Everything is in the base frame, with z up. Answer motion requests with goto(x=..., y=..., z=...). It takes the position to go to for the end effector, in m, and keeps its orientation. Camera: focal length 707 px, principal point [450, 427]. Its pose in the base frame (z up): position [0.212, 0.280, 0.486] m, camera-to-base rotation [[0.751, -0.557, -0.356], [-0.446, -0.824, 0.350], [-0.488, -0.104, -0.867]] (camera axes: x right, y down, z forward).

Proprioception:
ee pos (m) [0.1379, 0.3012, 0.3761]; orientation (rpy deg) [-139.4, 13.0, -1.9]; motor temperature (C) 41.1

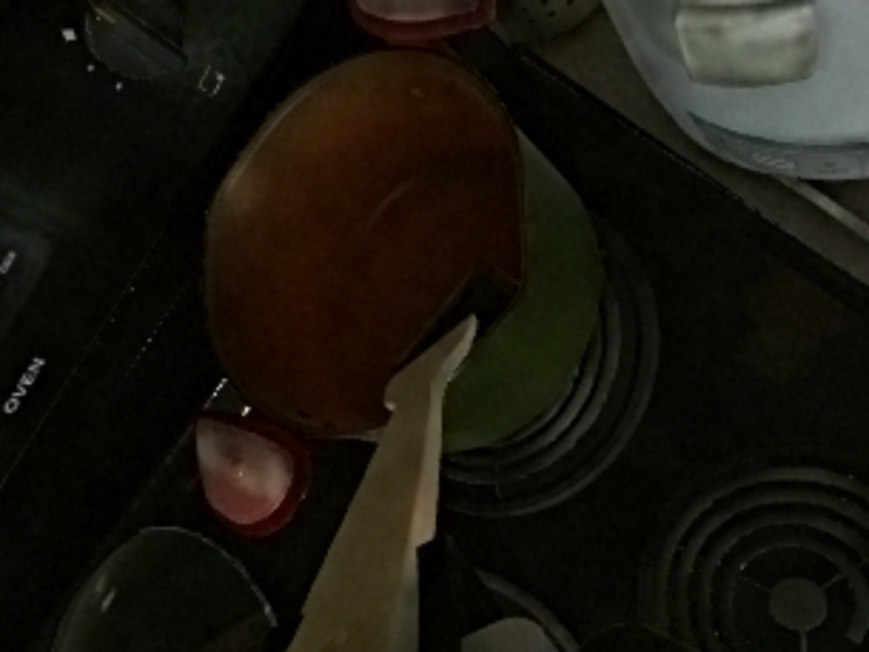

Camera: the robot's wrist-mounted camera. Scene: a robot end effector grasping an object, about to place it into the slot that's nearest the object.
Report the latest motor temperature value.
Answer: 41.1 C
